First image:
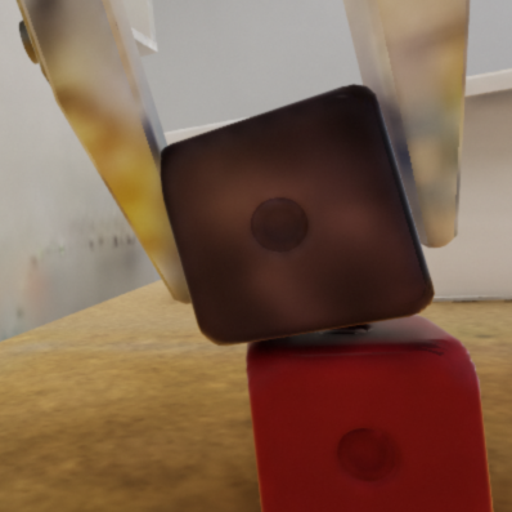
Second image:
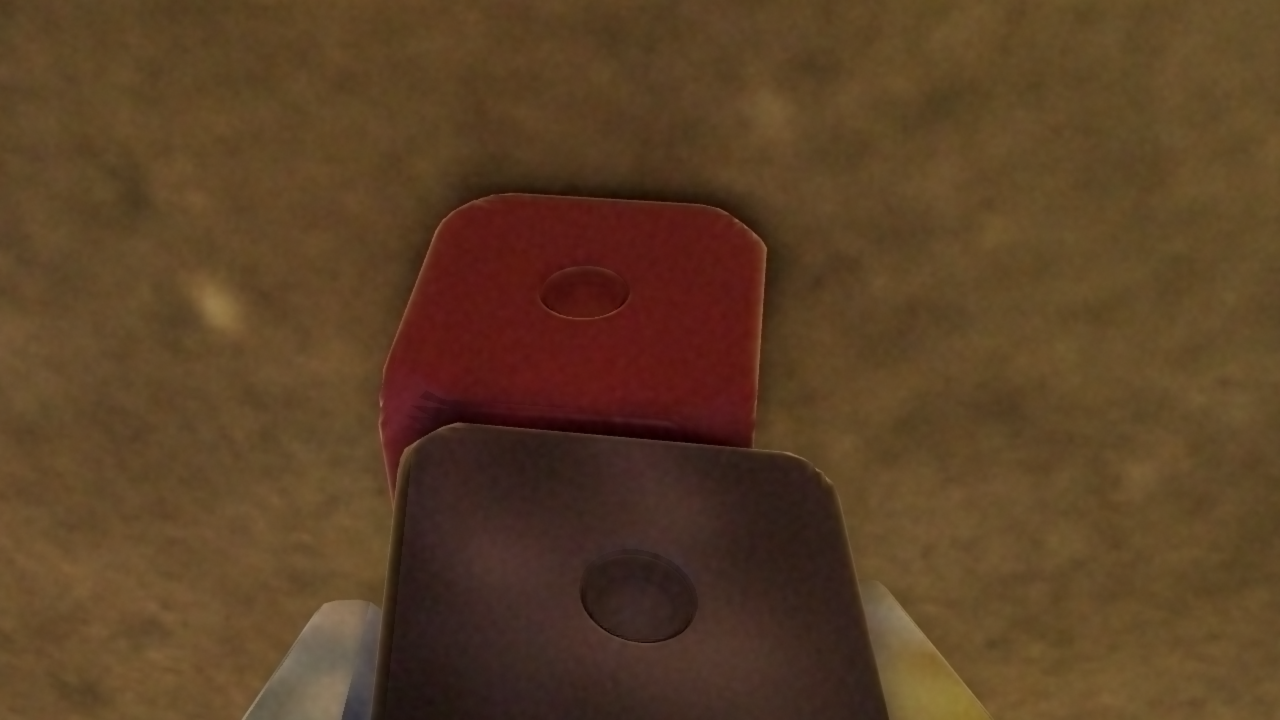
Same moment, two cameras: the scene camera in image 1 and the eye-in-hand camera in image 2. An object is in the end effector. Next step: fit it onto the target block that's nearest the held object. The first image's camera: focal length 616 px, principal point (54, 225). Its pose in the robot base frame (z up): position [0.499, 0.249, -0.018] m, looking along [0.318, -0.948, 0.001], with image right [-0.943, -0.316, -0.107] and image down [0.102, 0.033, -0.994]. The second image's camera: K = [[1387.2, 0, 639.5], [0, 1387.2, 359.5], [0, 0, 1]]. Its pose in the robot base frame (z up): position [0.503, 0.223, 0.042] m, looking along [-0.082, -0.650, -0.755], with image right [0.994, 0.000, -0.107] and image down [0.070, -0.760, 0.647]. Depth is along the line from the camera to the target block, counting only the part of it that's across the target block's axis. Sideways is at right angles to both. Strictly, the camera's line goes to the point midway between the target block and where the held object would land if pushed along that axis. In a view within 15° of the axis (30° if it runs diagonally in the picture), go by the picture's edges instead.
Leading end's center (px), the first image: (320, 313)
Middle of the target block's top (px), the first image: (341, 328)
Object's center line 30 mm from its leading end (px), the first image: (274, 152)
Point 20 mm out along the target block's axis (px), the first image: (329, 216)
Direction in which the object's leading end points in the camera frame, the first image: [0.26, 0.97, -0.05]
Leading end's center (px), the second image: (594, 566)
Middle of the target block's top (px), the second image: (564, 541)
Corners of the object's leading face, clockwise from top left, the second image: (411, 406), (832, 444), (741, 695), (386, 673)
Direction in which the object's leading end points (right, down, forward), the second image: [-0.05, -0.65, 0.76]
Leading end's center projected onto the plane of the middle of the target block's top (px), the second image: (598, 541)
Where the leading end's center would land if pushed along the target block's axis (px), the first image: (322, 329)
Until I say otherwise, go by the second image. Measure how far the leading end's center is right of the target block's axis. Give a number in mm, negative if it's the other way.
+3.1
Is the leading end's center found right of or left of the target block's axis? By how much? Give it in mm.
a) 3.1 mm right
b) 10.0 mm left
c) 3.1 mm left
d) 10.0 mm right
a
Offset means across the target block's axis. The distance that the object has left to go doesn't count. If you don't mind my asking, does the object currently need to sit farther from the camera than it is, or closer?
farther
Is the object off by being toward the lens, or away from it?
Toward the lens, 0.8 mm.
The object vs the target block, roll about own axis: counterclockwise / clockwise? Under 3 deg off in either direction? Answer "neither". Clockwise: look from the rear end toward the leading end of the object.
Clockwise
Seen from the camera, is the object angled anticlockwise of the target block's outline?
No
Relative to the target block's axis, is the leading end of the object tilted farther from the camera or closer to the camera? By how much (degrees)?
Farther, 2 deg
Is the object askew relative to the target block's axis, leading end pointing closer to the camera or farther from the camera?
Farther
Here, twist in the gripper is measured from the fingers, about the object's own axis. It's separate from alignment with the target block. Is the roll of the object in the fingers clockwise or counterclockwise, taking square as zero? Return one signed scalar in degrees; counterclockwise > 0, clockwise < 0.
-10
